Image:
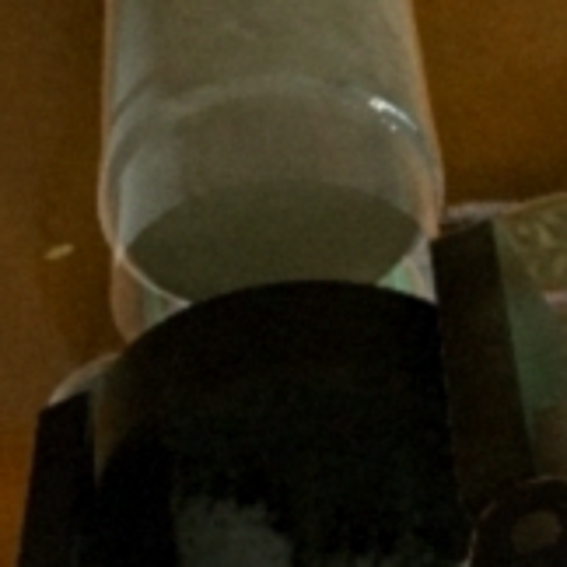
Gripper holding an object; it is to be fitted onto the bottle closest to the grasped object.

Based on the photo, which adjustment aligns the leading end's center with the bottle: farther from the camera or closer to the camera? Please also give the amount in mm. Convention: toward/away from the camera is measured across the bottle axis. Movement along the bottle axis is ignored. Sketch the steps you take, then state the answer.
Leading end at x=299, y=412, bottle at x=271, y=219
Gap along the axis ≈ 32.3 mm
Pushed straight on, it lands at x=282, y=203
Its miss has a component of 15.4 px closer to the camera
Scale that way ≈ 5.56 px/mm
Offset = 15.4 / 5.56 = 2.8 mm
So: 2.8 mm farther
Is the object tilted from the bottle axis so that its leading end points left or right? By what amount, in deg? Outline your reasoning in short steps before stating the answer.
Leading end at x=299, y=412
10 mm back along its center line: x=306, y=487
If it were straight, that would be at x=304, y=487
The difference has a component of 1.1 px right
At about 9.43 px/mm, that's 1.1 / 9.43 = 0.1 mm
Its back end leans asin(0.1 / 10) = 1° that way, so its leading end points left
So: 1° left
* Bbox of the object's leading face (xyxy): [97, 278, 505, 522]
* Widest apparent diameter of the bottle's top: 300 px
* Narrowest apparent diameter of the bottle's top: 206 px
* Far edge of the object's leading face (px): x=306, y=522
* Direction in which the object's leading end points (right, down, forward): [-0.01, -0.75, 0.66]
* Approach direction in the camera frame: [0.01, -0.75, 0.66]
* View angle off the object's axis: 54°
